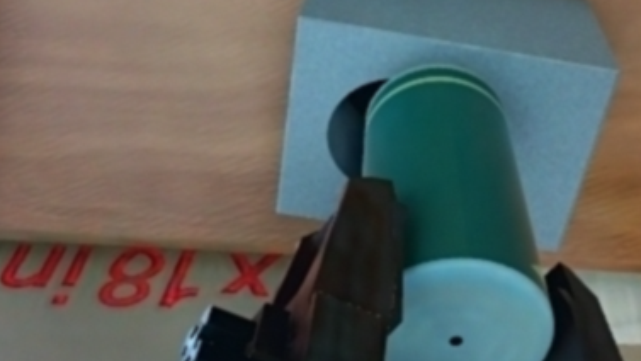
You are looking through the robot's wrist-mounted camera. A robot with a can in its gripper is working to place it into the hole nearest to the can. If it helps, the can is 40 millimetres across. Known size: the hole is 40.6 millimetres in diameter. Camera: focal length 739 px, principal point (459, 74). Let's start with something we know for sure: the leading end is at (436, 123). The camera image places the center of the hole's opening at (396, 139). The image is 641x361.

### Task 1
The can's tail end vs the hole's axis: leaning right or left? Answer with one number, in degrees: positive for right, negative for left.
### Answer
+2
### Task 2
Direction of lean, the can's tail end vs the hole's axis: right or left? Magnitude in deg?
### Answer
right, 2°
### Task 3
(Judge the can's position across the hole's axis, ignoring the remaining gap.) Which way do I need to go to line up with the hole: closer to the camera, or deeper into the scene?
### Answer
Deeper into the scene.
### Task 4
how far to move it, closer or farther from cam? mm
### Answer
farther, 7 mm
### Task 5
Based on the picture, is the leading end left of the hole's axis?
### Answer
no
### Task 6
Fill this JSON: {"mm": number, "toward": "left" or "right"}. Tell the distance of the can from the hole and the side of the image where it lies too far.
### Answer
{"mm": 11, "toward": "right"}
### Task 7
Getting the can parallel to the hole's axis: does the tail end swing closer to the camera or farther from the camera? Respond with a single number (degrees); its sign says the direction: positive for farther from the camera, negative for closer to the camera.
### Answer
-1
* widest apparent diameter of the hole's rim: 139 px
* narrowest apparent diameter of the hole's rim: 116 px
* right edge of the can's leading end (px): (505, 124)
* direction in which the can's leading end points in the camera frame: [-0.07, -0.49, 0.87]
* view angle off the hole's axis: 33°
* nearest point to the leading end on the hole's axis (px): (396, 143)
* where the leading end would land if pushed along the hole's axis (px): (435, 119)
